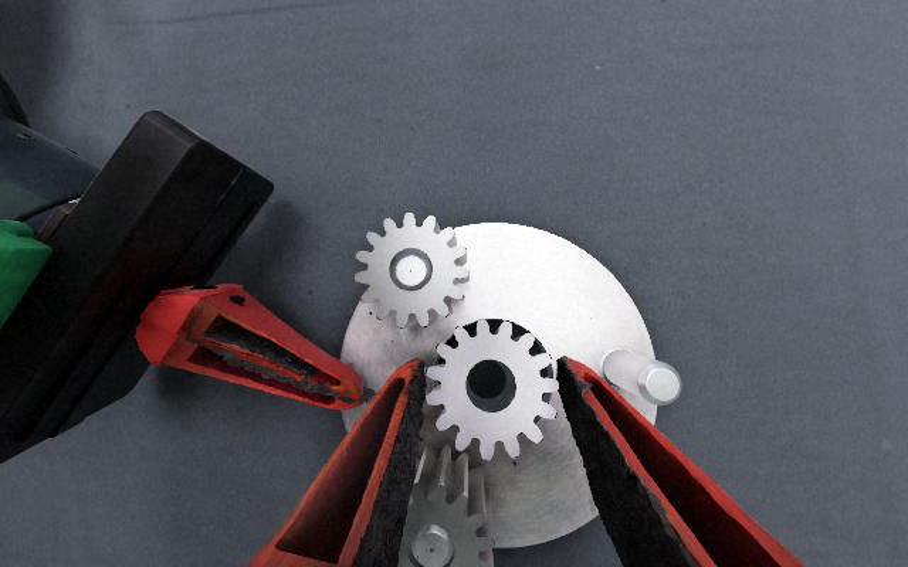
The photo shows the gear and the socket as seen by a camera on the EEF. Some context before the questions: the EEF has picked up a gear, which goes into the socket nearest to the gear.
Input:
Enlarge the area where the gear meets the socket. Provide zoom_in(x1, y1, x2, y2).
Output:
zoom_in(390, 300, 620, 530)
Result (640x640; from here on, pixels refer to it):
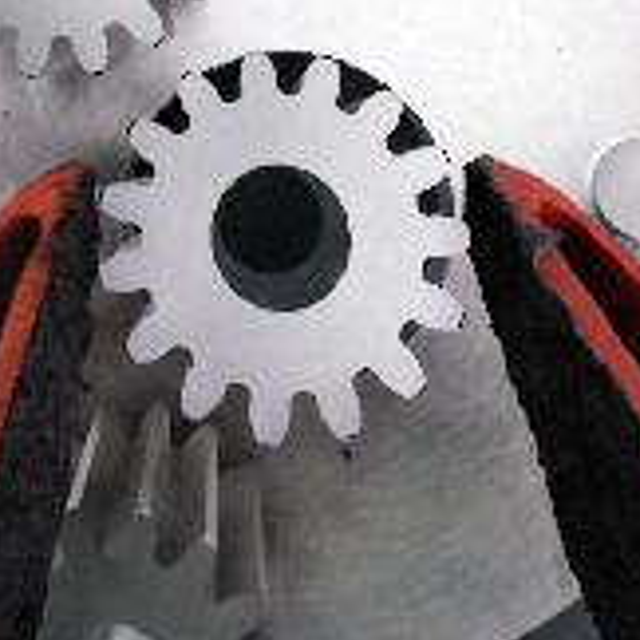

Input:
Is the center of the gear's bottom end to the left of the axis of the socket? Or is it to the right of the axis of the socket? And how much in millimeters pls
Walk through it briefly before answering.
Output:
Leading end at (269,217), socket at (286,216)
Gap along the axis ≈ 8.4 mm
Pushed straight in, it lands at (266,203)
Its miss has a component of 20.2 px to the left
Scale that way ≈ 6.47 px/mm
Offset = 20.2 / 6.47 = 3.1 mm
Answer: Left, 3.1 mm

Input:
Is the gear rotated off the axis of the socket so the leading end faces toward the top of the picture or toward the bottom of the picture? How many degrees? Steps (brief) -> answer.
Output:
Leading end at (269,217)
20 mm back along its center line: (277,231)
If it were straight, that would be at (280,263)
The difference has a component of 31.2 px toward the top of the picture
At about 8.65 px/mm, that's 31.2 / 8.65 = 3.6 mm
Its tail end leans asin(3.6 / 20) = 10° that way, so its leading end points toward the bottom of the picture
Answer: Down, 10°
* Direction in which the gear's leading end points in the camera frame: [0.07, 0.26, 0.96]
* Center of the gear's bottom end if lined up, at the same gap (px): (291,231)
